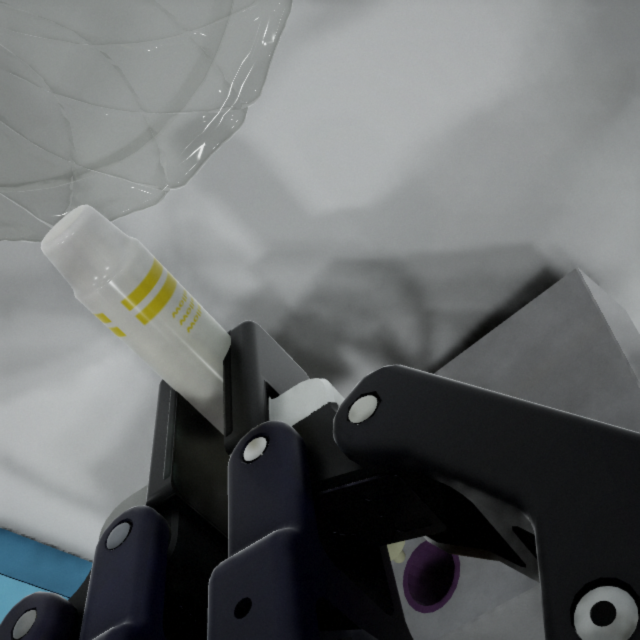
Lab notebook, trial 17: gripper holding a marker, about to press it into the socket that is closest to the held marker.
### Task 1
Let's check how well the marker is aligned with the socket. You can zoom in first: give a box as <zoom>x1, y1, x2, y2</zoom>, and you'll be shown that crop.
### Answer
<zoom>370, 490, 510, 630</zoom>
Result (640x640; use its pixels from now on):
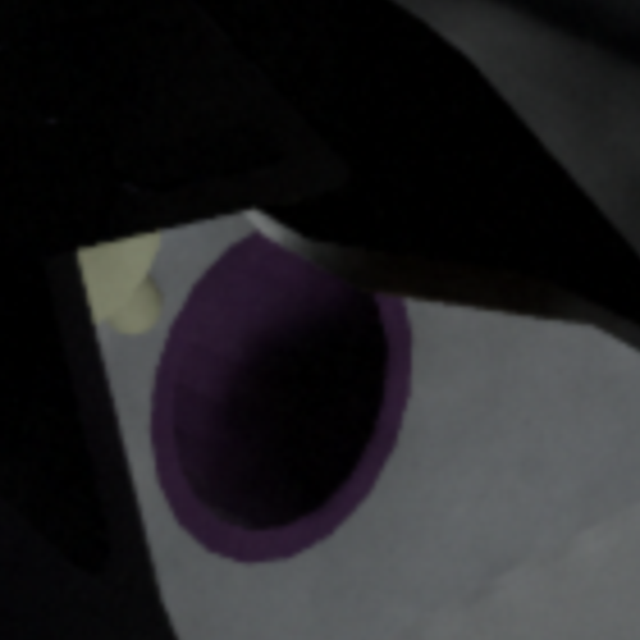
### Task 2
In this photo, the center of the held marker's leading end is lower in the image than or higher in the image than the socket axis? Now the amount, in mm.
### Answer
higher, 0.3 mm
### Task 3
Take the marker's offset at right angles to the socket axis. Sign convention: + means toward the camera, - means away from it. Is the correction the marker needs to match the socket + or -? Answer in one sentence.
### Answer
The correction is +.
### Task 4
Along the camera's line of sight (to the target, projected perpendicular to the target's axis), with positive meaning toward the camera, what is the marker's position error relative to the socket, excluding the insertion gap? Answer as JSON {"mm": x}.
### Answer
{"mm": -3.1}
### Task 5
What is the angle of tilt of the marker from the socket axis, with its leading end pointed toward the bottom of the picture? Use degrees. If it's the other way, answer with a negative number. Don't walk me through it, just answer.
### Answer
+14
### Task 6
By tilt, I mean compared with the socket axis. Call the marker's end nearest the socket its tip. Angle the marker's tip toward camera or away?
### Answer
toward
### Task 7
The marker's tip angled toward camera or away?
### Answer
away
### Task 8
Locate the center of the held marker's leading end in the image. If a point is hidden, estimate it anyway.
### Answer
(147, 318)
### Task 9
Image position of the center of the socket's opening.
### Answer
(277, 385)
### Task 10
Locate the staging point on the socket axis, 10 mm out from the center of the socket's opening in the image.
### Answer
(149, 326)
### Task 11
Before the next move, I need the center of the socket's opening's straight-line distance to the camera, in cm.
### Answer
19.6 cm
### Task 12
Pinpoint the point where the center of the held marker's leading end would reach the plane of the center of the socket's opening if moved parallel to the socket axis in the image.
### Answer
(241, 361)
